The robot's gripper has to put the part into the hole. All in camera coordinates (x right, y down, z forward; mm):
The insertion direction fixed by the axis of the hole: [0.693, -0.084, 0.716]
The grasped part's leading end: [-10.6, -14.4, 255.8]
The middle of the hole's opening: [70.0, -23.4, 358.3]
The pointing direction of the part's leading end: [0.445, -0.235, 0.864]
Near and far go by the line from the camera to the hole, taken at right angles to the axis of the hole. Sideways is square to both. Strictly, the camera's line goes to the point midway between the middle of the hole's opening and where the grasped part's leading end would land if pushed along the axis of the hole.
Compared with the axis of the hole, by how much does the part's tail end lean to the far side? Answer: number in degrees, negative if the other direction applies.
-16.4

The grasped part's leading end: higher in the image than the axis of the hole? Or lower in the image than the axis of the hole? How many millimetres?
2 mm higher

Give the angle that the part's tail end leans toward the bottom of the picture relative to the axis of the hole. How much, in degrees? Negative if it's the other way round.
9.1

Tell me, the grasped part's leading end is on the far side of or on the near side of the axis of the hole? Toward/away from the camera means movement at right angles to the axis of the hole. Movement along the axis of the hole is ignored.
Near side
